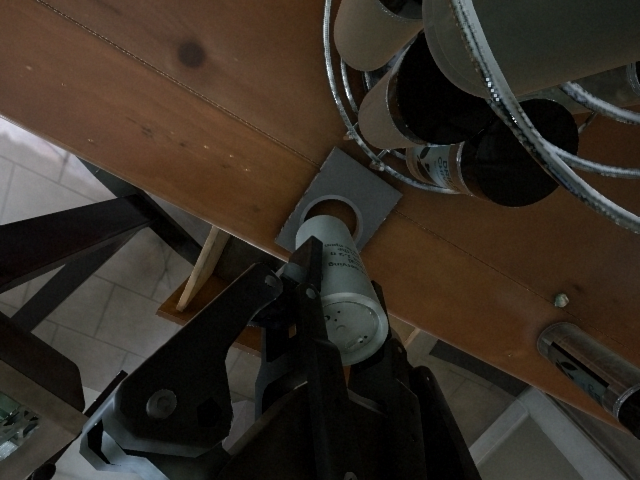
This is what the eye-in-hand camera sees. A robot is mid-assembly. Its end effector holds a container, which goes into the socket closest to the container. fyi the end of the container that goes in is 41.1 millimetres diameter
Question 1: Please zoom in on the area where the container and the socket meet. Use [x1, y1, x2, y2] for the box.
[200, 190, 400, 390]
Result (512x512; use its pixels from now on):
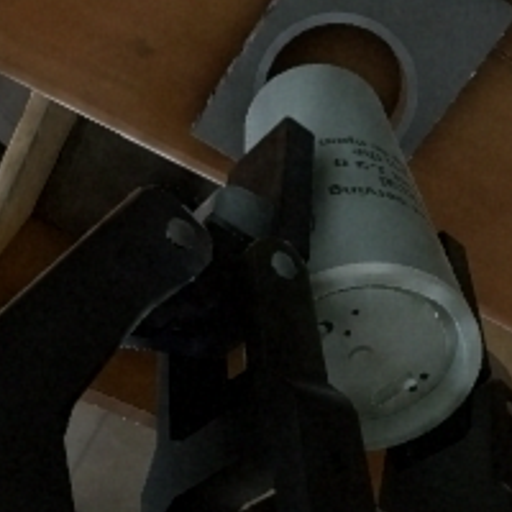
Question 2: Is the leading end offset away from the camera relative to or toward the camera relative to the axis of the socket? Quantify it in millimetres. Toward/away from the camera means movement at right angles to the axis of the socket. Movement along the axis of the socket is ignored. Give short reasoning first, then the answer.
Leading end at (315, 127), socket at (336, 94)
Gap along the axis ≈ 15.1 mm
Pushed straight in, it lands at (312, 113)
Its miss has a component of 12.1 px away from the camera
Scale that way ≈ 3.07 px/mm
Offset = 12.1 / 3.07 = 3.9 mm
=> away, 3.9 mm
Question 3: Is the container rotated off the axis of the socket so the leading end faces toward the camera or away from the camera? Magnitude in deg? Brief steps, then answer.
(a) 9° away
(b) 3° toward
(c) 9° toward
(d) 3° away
If it were straight, the container would be seen about 18° from end-on
It's seen about 27° from end-on
Its rear end leans 27 - 18 = 9° away from the camera, so its leading end points toward the camera
=> c
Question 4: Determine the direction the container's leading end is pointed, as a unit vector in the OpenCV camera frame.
[-0.08, -0.44, 0.89]
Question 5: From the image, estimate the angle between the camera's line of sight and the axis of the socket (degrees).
16°
